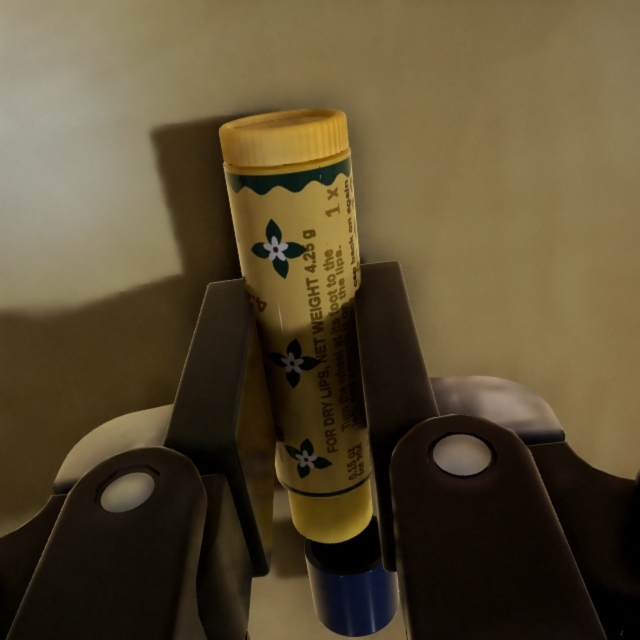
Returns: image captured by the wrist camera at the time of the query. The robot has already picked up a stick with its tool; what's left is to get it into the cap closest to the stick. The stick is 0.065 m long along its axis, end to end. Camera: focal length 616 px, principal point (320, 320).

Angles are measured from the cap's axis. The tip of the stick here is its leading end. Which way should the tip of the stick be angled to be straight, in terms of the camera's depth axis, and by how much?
Toward the camera, 4°

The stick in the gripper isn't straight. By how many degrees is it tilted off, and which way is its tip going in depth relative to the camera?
4°, tip away from the camera

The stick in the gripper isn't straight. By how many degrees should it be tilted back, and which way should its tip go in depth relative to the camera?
4°, tip toward the camera

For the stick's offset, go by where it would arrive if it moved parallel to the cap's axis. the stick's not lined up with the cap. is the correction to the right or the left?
to the right

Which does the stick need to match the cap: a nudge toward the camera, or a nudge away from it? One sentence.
It needs a nudge away from the camera.

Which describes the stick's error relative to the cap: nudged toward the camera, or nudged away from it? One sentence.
It's nudged toward the camera.
